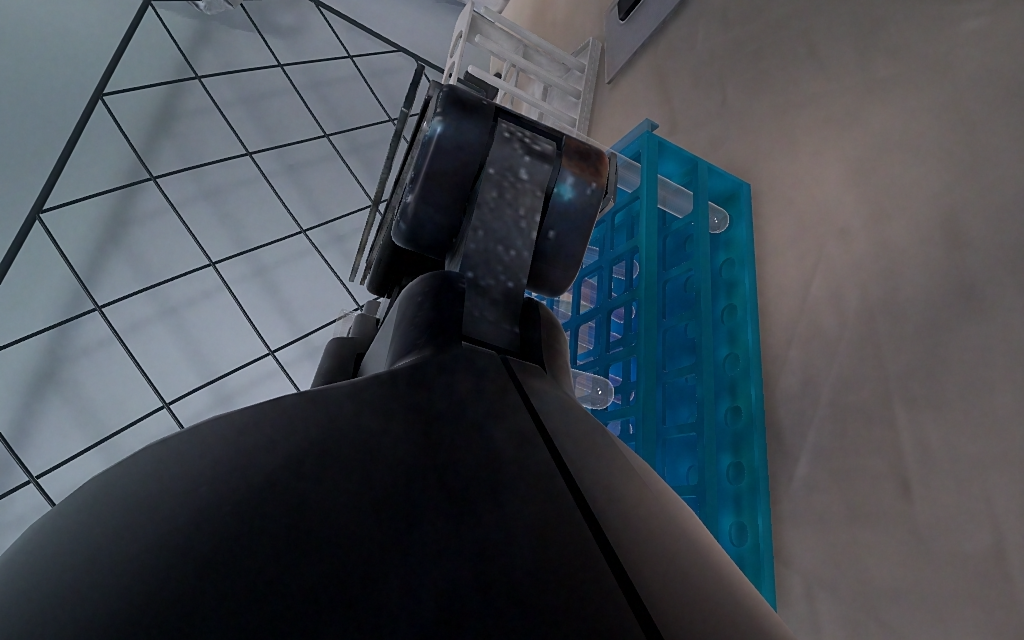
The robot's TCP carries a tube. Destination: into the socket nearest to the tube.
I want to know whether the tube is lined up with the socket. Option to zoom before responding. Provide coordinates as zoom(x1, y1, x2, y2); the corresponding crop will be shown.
zoom(520, 300, 680, 460)
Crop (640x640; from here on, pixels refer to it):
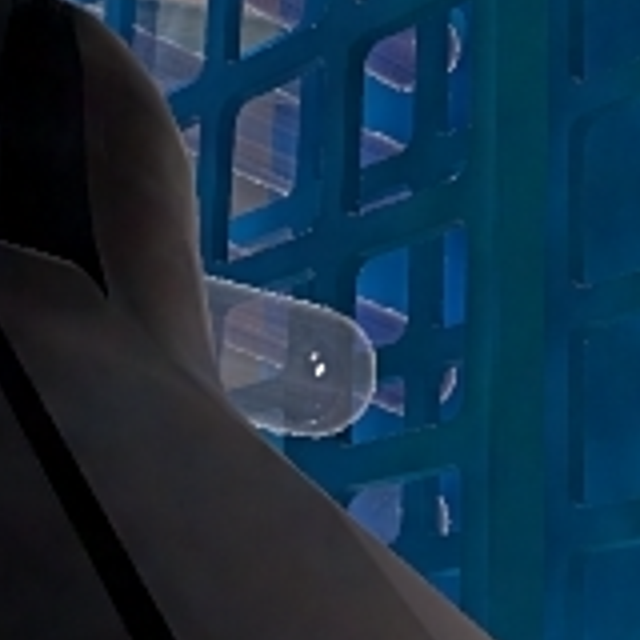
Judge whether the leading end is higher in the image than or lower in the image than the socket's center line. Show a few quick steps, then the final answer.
Leading end at (363, 384), socket at (397, 333)
Gap along the axis ≈ 2.4 mm
Pushed straight in, it lands at (383, 389)
Its miss has a component of 57.7 px toward the bottom of the picture
Scale that way ≈ 10.94 px/mm
Offset = 57.7 / 10.94 = 5.3 mm
=> Lower
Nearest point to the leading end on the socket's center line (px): (376, 327)
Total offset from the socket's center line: 5.3 mm
